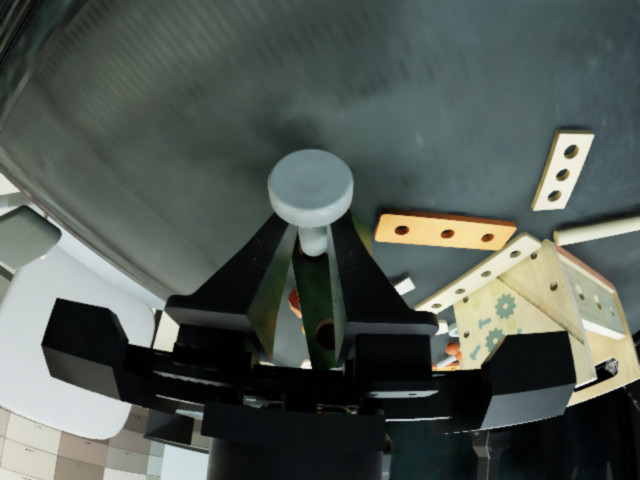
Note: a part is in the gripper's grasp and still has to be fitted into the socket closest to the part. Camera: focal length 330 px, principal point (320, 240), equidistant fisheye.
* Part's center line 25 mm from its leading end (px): (312, 218)
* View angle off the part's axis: 28°
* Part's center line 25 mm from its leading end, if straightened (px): (312, 224)
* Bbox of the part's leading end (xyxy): [300, 233, 327, 256]
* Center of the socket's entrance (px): (313, 246)
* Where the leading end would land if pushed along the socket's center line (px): (314, 246)
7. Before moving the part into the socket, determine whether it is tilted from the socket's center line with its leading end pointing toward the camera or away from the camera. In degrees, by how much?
7° toward
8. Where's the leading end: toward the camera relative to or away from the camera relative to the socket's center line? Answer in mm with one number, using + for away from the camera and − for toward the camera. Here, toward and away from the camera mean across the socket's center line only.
0
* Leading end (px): (314, 244)
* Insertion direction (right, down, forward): [0.00, 0.37, 0.93]
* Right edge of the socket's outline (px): (328, 245)
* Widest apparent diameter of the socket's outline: 30 px
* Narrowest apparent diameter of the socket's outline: 28 px
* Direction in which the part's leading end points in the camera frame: [0.01, 0.48, 0.88]
